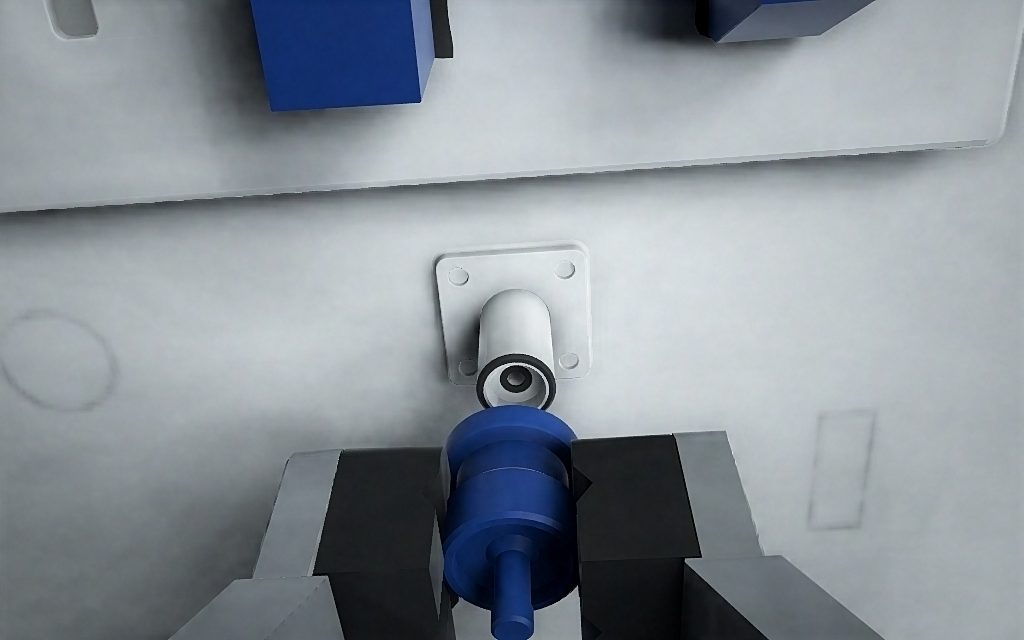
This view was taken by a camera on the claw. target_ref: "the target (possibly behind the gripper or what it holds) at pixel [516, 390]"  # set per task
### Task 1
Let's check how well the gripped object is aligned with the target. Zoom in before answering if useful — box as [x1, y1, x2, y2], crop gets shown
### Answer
[240, 210, 670, 640]
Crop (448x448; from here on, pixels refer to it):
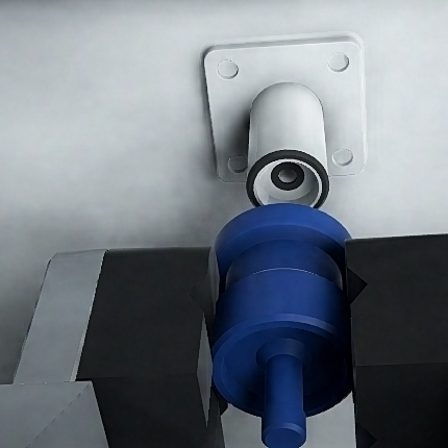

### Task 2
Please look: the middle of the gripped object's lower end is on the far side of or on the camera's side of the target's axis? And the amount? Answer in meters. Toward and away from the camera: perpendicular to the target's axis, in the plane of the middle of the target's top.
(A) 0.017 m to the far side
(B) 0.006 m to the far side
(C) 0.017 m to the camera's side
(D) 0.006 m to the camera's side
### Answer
B

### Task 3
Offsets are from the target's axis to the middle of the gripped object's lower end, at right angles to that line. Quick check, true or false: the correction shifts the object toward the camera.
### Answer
True

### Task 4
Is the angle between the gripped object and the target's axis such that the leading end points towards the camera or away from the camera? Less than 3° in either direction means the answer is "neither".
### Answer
Towards

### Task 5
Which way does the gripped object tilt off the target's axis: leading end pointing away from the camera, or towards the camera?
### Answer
Towards

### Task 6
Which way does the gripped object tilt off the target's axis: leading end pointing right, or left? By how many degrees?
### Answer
0°

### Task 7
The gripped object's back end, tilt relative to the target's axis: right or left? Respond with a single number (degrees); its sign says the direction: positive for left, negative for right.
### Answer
0
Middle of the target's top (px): (287, 188)
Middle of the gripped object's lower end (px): (283, 256)
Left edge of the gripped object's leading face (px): (211, 257)
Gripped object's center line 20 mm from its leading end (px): (283, 419)
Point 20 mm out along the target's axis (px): (290, 321)
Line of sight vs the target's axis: 33°
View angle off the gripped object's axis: 42°
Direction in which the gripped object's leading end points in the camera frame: [0.00, -0.55, 0.84]
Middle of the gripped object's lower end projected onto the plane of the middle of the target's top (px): (283, 238)
